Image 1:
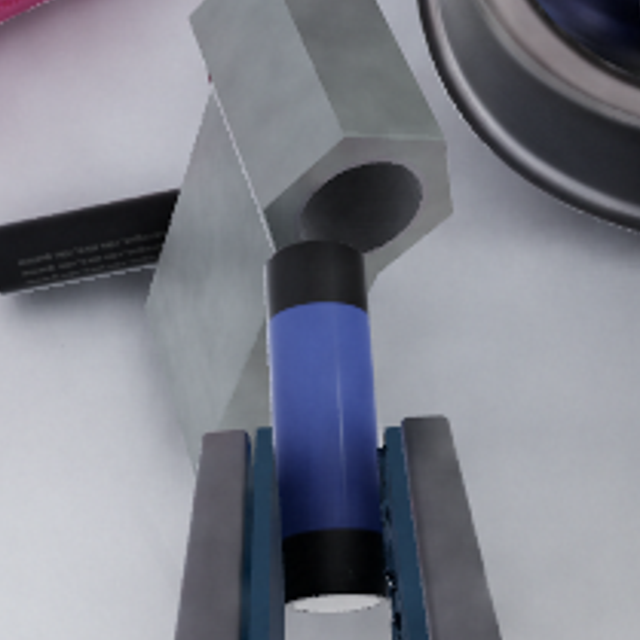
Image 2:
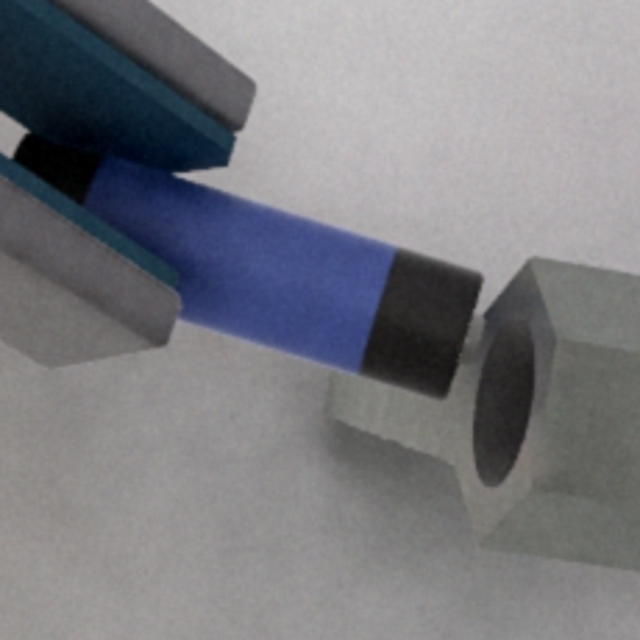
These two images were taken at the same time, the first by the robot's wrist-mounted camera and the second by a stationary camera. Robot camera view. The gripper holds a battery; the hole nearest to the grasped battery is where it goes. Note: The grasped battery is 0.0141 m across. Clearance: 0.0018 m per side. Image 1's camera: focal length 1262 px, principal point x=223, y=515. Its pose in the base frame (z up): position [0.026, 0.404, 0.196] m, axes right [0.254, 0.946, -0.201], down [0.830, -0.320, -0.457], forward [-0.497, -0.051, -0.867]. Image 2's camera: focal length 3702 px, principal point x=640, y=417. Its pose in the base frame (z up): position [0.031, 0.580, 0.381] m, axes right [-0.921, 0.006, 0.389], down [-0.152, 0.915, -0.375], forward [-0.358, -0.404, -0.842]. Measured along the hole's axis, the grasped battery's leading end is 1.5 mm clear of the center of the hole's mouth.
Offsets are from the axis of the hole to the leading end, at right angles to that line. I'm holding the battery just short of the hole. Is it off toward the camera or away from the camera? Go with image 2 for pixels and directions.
It's off away from the camera.
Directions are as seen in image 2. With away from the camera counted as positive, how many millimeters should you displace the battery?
-6.5 mm
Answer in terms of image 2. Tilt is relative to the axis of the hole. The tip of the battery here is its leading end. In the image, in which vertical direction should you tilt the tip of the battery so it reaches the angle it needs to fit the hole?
Up
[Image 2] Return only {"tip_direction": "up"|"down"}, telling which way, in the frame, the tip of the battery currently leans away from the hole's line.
{"tip_direction": "down"}
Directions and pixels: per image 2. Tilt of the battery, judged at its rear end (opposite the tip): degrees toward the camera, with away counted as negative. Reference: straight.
-18°
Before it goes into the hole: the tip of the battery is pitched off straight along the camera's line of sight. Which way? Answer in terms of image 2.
Toward the lens
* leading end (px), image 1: x=313, y=253
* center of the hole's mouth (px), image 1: x=361, y=211
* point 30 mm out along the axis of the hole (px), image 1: x=434, y=379
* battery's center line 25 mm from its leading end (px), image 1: x=324, y=420
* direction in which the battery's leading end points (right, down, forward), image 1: [-0.04, -0.96, 0.26]
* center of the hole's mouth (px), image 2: x=503, y=401
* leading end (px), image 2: x=479, y=342
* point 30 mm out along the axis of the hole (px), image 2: x=218, y=354
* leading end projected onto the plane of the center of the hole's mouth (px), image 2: x=492, y=344
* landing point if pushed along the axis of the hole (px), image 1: x=310, y=245
